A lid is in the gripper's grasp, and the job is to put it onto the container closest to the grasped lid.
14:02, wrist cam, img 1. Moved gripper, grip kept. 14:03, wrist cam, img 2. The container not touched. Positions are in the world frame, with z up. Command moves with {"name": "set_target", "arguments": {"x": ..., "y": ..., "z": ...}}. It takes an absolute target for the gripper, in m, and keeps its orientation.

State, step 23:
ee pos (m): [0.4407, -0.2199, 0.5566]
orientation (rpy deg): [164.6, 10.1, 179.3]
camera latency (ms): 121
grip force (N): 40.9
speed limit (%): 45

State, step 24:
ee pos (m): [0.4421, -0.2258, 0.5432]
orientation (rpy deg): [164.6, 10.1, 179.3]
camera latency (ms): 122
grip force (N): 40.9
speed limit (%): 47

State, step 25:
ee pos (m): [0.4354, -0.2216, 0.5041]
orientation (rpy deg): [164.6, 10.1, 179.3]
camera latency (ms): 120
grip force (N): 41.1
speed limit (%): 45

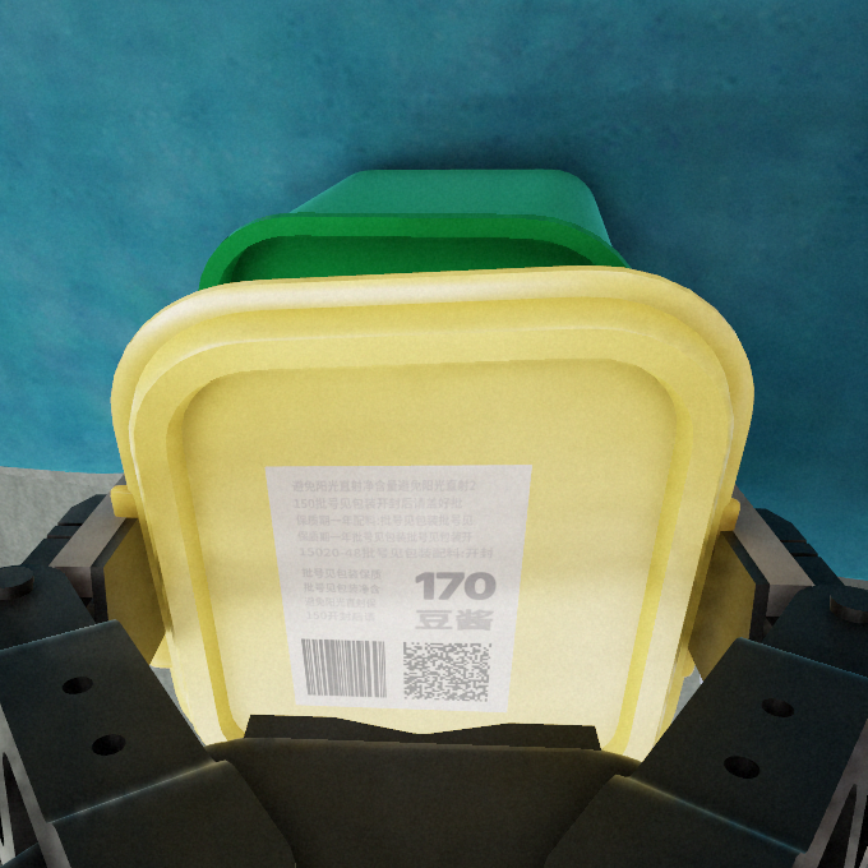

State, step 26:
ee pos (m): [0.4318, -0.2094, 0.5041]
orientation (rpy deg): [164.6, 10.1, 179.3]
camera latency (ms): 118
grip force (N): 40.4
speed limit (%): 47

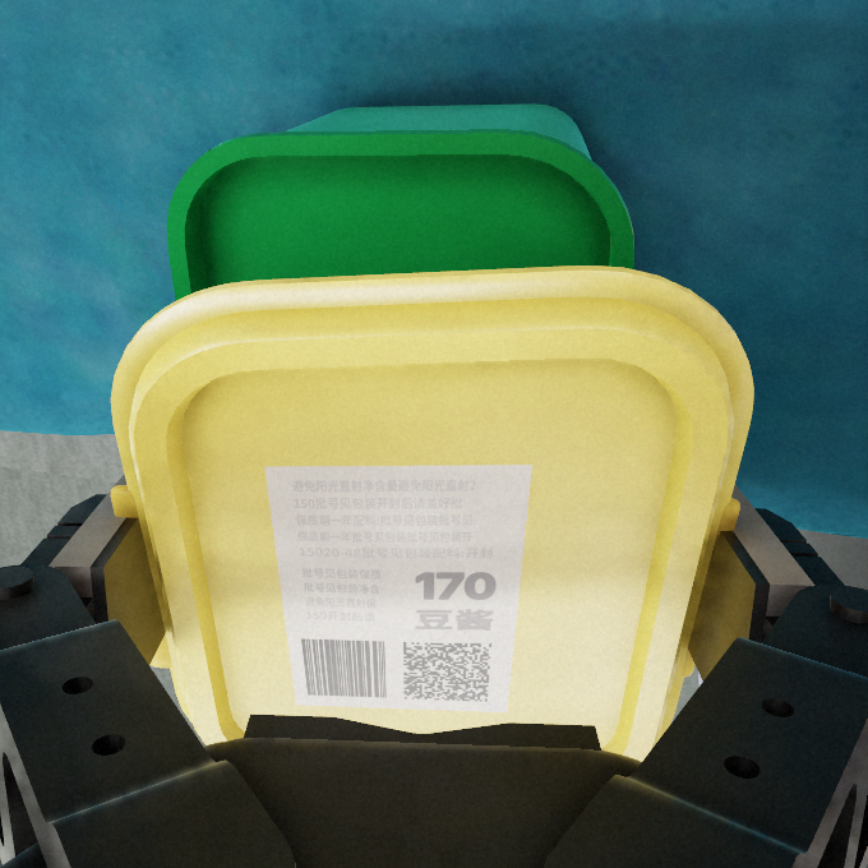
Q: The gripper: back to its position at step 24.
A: {"name": "set_target", "arguments": {"x": 0.4421, "y": -0.2258, "z": 0.5432}}
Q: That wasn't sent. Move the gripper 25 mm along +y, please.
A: {"name": "set_target", "arguments": {"x": 0.4318, "y": -0.1844, "z": 0.5041}}
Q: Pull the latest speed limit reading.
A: 47%
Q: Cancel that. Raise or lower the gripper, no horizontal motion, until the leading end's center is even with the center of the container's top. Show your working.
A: Now at [0.4318, -0.2094, 0.5041]
Move by [0.0000, 0.0000, -0.0344]
x: 0.4318 + 0.0000 = 0.4318
y: -0.2094 + 0.0000 = -0.2094
z: 0.5041 - 0.0344 = 0.4697
Final answer: {"name": "set_target", "arguments": {"x": 0.4318, "y": -0.2094, "z": 0.4697}}
